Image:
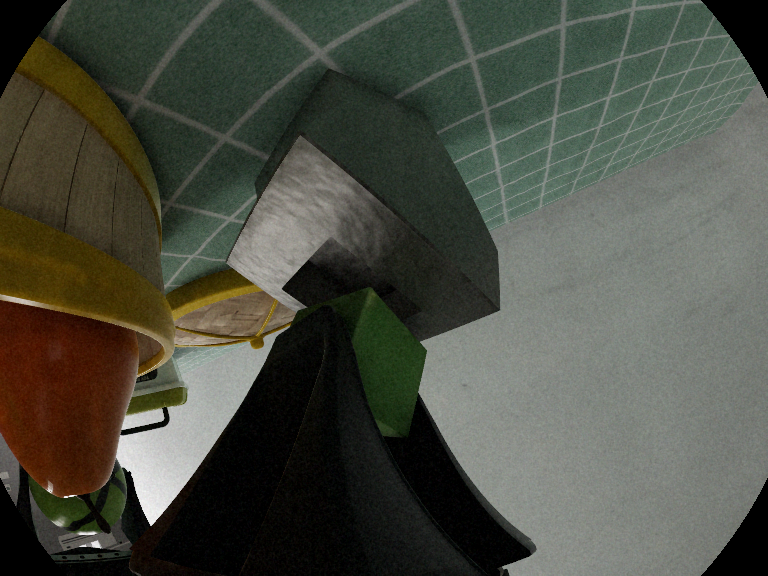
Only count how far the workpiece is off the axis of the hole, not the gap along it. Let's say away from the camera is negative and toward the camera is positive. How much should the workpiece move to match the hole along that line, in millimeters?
+6 mm
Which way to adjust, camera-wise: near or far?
Near.
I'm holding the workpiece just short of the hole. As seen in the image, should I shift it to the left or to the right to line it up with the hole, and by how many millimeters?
To the left, 9 mm
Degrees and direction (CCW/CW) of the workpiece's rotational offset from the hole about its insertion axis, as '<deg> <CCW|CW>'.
14 CW
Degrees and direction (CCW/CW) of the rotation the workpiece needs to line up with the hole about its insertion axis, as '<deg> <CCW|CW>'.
14 CCW
